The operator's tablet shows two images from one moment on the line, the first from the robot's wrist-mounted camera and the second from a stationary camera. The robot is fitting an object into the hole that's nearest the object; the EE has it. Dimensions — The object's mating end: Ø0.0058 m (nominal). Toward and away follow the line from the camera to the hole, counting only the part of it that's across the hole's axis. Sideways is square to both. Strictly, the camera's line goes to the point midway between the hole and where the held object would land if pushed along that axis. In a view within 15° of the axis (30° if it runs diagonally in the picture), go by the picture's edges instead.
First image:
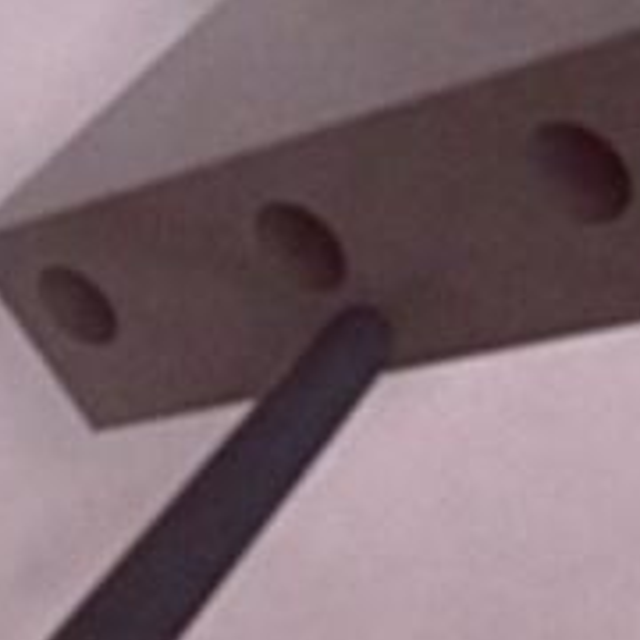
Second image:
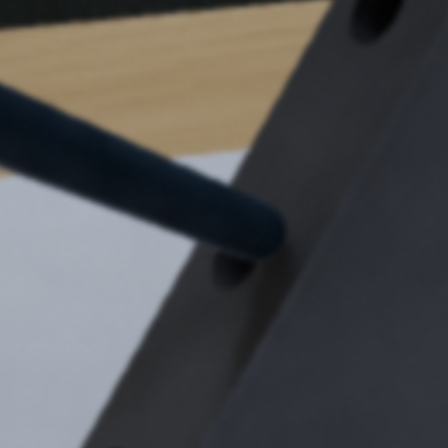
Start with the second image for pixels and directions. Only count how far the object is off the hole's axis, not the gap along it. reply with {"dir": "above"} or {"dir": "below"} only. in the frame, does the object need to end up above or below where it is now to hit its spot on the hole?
{"dir": "below"}

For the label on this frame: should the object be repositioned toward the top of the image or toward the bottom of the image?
Bottom

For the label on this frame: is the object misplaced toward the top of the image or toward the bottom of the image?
Top

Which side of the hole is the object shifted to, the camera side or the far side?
The camera side, 5.8 mm.

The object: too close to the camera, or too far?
Too close

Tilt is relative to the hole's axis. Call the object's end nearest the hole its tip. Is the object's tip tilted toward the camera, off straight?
No.

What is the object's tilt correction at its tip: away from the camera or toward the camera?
The tip needs 3° toward the camera.

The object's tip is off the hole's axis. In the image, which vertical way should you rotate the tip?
Down

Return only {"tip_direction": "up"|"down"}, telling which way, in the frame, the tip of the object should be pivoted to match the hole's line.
{"tip_direction": "down"}
